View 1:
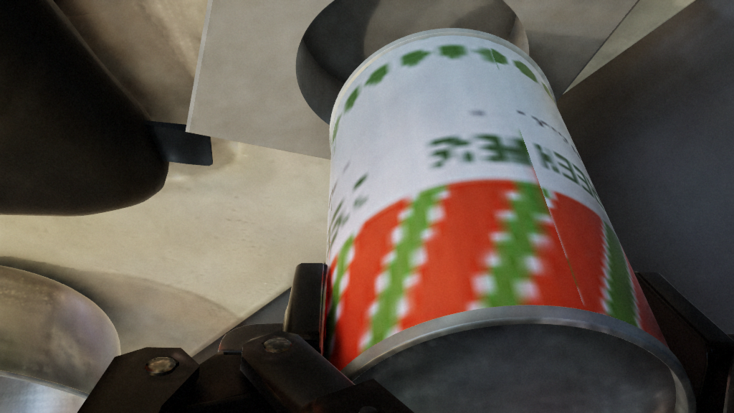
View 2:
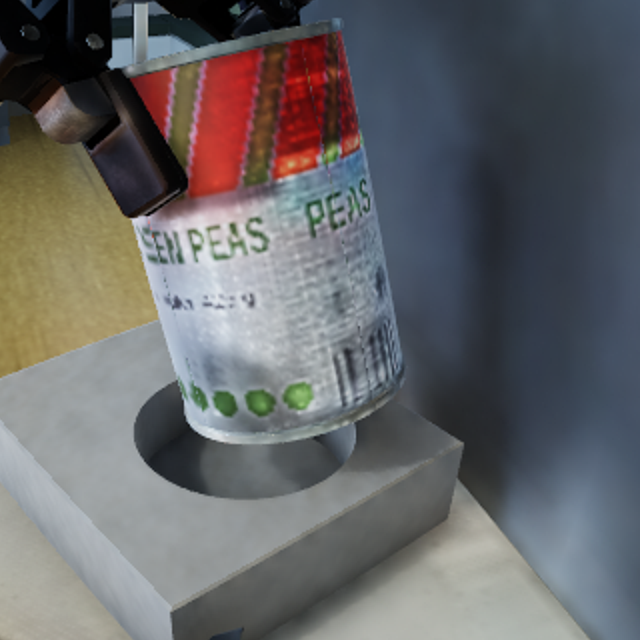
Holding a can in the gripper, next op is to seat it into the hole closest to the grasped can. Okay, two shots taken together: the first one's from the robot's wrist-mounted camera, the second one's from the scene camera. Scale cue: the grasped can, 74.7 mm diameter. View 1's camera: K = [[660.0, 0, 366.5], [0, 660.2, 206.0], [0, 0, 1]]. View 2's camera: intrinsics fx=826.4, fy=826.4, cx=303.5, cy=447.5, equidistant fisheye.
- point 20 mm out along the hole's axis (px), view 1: [415, 118]
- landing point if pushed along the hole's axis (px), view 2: [292, 424]
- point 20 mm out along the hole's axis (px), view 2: [245, 376]
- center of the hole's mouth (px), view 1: [411, 72]
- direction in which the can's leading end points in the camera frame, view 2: [0.20, 0.85, 0.48]

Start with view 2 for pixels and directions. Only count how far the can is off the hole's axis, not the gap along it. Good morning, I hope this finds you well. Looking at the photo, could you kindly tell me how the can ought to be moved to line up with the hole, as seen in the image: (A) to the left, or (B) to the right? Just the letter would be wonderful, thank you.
A

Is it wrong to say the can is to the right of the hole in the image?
No
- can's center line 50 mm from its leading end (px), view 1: [461, 233]
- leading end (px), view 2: [294, 386]

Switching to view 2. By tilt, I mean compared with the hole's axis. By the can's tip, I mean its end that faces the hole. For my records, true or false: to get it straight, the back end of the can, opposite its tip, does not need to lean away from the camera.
True

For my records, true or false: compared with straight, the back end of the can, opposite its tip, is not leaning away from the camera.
False
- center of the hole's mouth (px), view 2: [244, 426]
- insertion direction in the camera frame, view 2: [-0.05, 0.79, 0.61]

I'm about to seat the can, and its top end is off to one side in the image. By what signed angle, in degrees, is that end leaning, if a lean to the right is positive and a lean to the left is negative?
-14°
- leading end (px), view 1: [442, 134]

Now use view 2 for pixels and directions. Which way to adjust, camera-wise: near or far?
Near.
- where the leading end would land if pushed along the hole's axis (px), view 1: [438, 99]

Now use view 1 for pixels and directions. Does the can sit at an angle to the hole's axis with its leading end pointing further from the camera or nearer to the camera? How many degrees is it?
further, 17 degrees

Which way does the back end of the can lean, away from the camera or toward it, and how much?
Toward the camera, 17 degrees.
